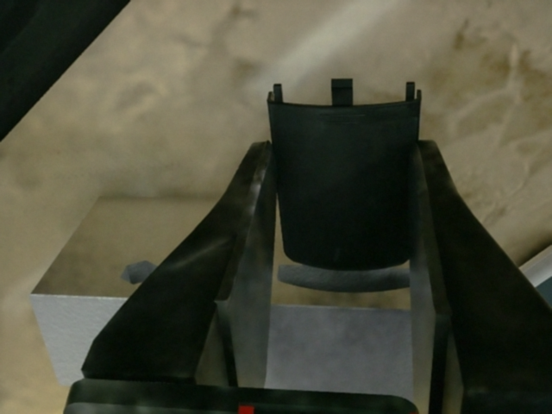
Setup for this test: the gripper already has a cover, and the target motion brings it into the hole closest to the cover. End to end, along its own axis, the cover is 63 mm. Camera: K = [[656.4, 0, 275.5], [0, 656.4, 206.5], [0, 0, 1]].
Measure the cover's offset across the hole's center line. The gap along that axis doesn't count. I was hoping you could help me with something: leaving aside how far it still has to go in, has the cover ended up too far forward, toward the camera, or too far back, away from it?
back
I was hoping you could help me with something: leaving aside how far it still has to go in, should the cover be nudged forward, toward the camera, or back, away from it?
forward
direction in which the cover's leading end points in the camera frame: [0.09, 0.77, 0.63]
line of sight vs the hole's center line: 52°
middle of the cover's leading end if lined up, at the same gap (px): (345, 267)
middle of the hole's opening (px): (346, 279)
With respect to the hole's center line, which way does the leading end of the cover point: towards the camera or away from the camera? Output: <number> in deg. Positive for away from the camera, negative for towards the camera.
7
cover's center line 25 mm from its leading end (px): (345, 198)
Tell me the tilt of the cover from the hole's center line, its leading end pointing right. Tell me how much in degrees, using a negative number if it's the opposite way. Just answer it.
1
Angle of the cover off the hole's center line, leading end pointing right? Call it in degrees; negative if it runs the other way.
1
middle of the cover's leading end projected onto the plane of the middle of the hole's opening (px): (347, 276)
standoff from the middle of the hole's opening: 4.6 mm
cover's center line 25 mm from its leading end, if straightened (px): (346, 192)
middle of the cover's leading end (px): (347, 264)
